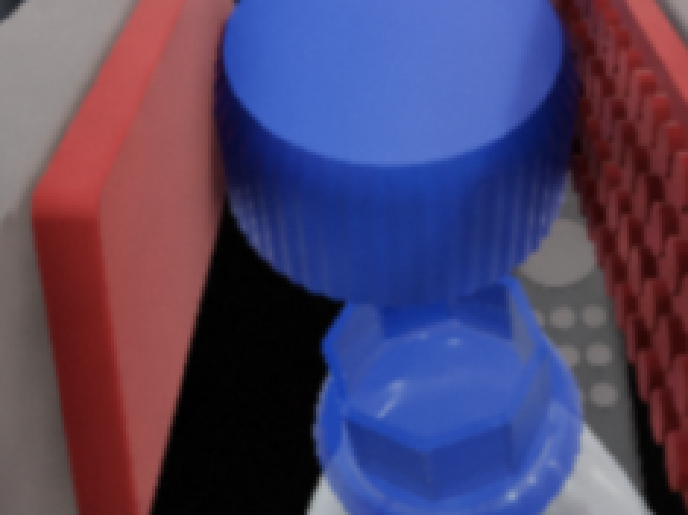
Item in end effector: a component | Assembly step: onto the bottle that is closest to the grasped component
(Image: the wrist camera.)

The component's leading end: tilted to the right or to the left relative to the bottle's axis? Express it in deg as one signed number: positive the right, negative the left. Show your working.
Leading end at (397, 166)
10 mm back along its center line: (395, 88)
If it were straight, that would be at (382, 90)
The difference has a component of 12.3 px to the right
At about 11.97 px/mm, that's 12.3 / 11.97 = 1.0 mm
Its rear end leans asin(1.0 / 10) = 6° that way, so its leading end points to the left
Answer: -6
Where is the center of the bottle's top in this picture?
(433, 345)
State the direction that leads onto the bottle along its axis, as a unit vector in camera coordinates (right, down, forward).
[0.10, 0.66, 0.74]
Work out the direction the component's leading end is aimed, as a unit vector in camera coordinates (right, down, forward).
[0.00, 0.68, 0.74]
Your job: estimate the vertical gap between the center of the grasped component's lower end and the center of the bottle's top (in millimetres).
31.2
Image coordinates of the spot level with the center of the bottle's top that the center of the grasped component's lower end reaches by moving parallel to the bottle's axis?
(432, 347)
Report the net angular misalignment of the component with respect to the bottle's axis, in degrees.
6
